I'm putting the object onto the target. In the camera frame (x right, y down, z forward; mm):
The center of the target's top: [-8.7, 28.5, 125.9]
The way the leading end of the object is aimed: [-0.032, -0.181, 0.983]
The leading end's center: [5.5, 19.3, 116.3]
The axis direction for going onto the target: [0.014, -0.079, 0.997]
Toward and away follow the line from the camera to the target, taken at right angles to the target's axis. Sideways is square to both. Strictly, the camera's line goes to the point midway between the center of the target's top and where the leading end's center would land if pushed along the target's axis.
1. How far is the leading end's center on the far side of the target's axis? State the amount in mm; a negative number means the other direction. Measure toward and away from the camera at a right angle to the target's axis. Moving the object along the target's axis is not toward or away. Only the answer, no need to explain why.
-11.3
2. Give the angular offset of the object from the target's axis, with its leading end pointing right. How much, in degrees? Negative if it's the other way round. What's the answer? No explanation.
-3
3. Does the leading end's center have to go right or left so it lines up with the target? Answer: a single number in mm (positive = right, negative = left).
-13.2
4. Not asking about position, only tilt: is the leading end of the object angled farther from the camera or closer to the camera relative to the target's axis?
closer
